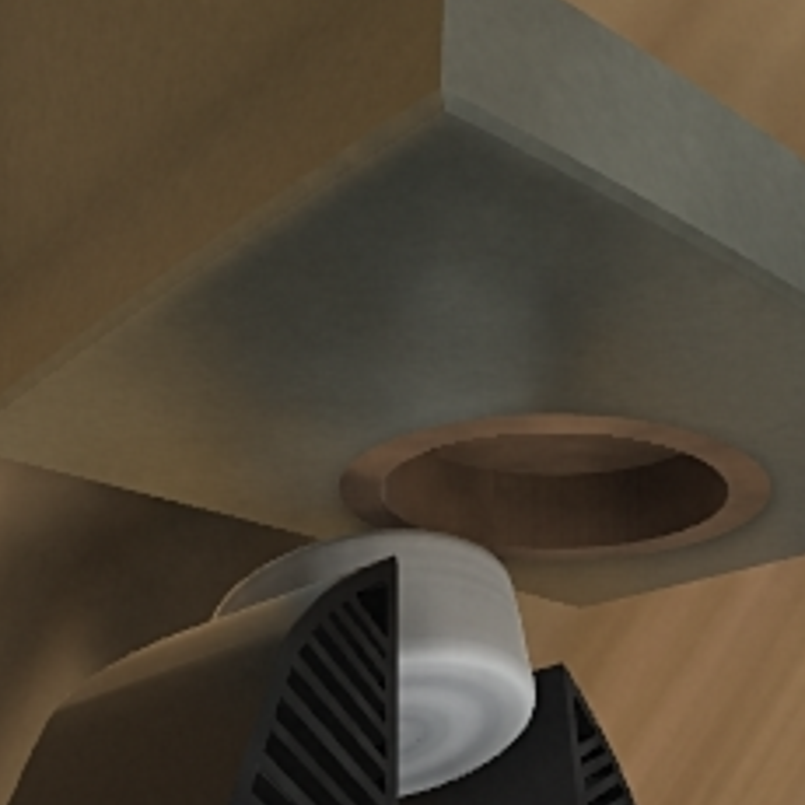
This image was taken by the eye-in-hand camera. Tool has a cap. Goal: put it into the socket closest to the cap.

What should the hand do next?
Tilt the cap's rear end 13.4 degrees to the left and 17.8 degrees further from the camera, pivoting on its leading end. Move the cap 18.4 mm to the right and 15.4 mm nearer to the camera. Then guide it straight in.
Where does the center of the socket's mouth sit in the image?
[554, 497]
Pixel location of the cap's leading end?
[361, 621]
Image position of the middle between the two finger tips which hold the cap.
[373, 648]
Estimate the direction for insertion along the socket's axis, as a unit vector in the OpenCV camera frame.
[0.02, -0.98, 0.21]
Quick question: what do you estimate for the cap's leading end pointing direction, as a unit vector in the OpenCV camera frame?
[-0.22, -0.85, 0.48]
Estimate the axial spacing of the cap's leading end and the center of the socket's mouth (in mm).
8.3
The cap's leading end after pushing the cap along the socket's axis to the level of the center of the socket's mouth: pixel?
[364, 543]
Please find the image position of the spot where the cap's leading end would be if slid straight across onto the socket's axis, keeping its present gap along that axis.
[554, 583]
